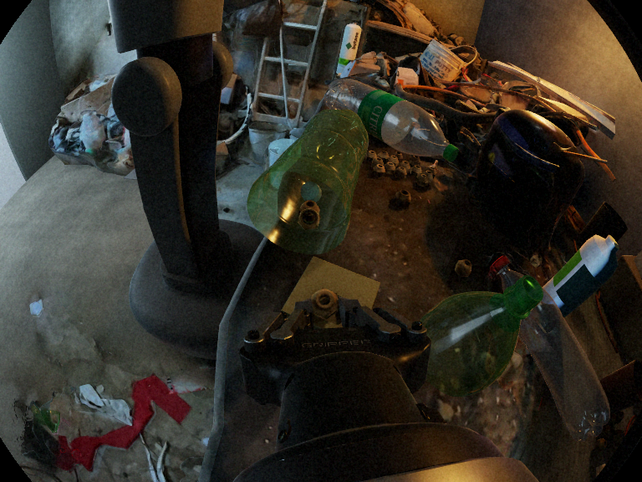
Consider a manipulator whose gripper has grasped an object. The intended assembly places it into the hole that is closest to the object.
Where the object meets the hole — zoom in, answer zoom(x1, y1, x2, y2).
zoom(280, 260, 380, 360)
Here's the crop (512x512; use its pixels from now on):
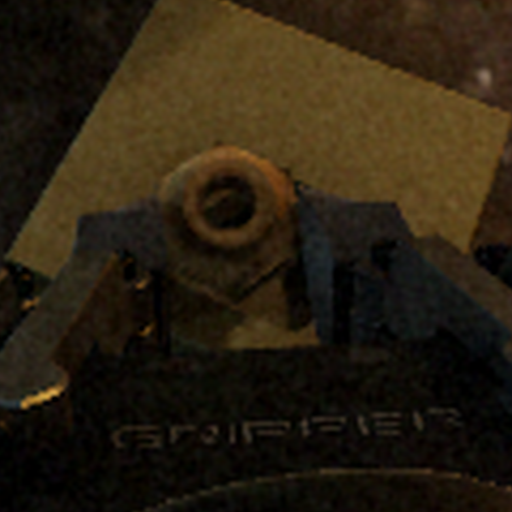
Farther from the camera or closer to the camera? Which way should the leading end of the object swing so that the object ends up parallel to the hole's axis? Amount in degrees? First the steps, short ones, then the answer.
If it were straight, the object would be seen about 29° from end-on
It's seen about 16° from end-on
Its top leans 29 - 16 = 13° closer to the camera, so its leading end points farther from the camera
So: 13° closer
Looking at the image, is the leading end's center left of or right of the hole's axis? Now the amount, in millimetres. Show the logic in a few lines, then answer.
Leading end at [226, 232], hole at [281, 249]
Gap along the axis ≈ 3.4 mm
Pushed straight in, it lands at [223, 241]
Its miss has a component of 57.6 px left
Scale that way ≈ 5.5 px/mm
Offset = 57.6 / 5.5 = 10.5 mm
So: 10.5 mm left
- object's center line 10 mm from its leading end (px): [227, 216]
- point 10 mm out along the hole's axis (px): [290, 223]
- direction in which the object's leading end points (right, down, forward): [-0.02, 0.50, 0.86]
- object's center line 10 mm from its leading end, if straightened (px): [232, 205]
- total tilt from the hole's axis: 13°
